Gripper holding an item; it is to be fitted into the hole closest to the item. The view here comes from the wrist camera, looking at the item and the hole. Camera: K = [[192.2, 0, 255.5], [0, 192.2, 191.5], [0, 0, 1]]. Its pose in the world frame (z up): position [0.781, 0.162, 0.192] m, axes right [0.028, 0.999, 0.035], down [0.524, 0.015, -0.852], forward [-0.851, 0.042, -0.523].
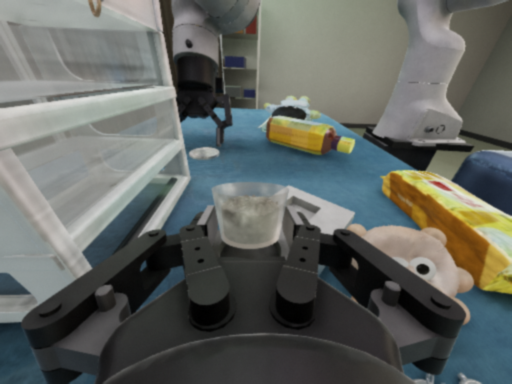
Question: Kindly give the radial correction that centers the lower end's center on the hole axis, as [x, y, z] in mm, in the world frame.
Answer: [6.2, 0.1, 0.0]
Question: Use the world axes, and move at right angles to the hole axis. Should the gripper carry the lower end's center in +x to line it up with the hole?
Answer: Yes
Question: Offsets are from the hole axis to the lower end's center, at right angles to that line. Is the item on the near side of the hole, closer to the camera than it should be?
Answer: No
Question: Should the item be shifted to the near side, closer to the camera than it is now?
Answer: Yes
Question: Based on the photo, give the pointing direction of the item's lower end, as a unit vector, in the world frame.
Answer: [0.34, 0.01, -0.94]
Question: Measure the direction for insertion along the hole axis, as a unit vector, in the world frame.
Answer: [0.00, 0.00, -1.00]
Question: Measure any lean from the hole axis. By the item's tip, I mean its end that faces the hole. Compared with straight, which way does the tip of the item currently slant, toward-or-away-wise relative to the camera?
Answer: Toward the camera
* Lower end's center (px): [250, 236]
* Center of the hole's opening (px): [250, 248]
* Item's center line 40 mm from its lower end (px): [250, 188]
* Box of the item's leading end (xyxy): [221, 225, 279, 250]
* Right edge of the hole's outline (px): [281, 249]
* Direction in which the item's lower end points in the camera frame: [-0.01, 0.98, 0.21]
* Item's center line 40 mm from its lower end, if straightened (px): [251, 195]
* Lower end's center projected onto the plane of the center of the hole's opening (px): [250, 243]
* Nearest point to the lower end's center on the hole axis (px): [250, 241]
